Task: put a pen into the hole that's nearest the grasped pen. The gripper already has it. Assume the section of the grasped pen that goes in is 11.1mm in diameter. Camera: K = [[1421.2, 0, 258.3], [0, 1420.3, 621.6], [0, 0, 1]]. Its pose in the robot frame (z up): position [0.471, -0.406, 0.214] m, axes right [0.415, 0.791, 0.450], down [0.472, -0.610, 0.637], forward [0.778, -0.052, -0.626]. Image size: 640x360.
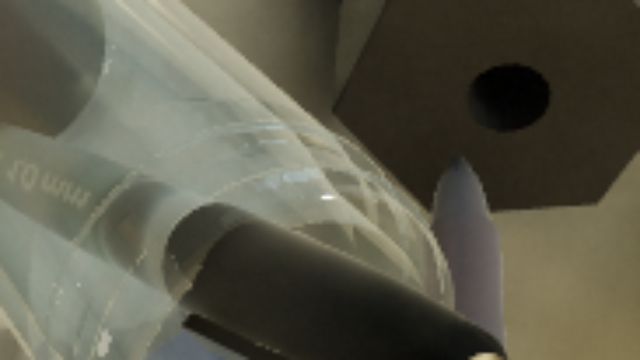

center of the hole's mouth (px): (508, 98)
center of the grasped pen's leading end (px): (457, 162)
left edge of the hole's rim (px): (465, 100)
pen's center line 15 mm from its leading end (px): (461, 238)
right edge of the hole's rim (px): (551, 97)
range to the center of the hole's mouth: 23.4 cm
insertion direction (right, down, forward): [0.09, -0.87, 0.48]
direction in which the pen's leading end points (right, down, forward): [0.03, -0.88, 0.48]
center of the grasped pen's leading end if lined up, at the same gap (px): (507, 167)
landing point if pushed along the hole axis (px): (459, 93)
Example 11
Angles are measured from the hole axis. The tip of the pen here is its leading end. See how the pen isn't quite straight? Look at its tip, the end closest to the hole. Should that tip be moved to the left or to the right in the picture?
Right
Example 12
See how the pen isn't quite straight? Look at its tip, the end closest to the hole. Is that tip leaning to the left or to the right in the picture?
Left
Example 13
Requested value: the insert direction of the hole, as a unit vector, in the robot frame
[0.00, 0.58, -0.82]
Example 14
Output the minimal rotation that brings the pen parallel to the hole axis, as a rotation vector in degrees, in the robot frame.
[3, -1, -1]
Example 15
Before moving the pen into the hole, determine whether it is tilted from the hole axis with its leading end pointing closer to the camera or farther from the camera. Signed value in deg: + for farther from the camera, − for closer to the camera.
-1
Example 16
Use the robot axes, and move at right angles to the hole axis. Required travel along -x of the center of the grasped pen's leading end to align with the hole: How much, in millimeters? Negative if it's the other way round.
-3.5
